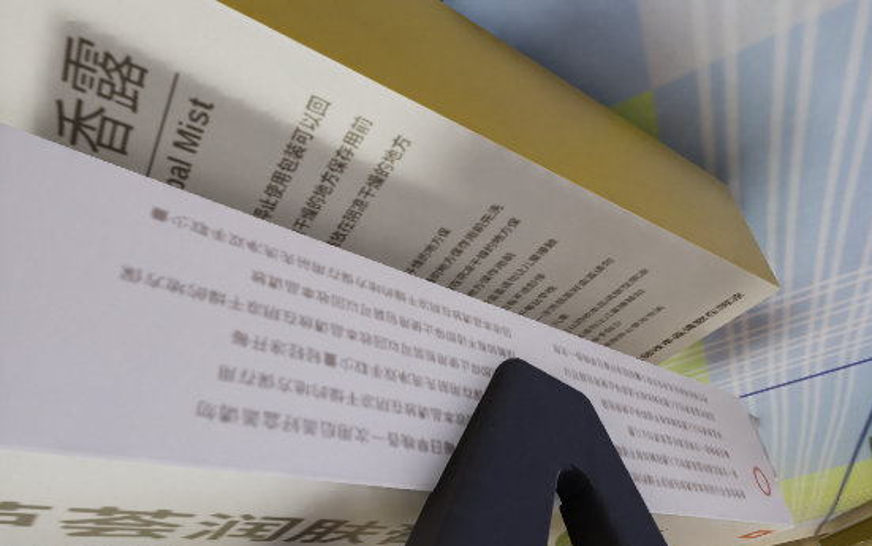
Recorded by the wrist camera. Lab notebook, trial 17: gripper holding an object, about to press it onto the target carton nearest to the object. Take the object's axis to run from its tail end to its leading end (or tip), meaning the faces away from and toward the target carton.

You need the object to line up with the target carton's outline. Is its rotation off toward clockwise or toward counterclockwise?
It's off toward clockwise.

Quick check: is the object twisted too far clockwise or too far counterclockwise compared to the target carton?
clockwise

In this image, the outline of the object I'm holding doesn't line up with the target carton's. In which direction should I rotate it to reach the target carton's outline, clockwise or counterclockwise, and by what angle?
Counterclockwise, 4°.

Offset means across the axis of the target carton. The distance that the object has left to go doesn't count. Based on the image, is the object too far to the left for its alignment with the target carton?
No

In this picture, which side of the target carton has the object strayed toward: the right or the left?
It has strayed toward the right.

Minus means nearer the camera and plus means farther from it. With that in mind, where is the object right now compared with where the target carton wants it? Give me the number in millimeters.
+3.2 mm

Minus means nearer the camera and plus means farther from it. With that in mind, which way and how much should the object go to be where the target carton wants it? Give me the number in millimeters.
-3.2 mm

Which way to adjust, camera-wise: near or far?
Near.
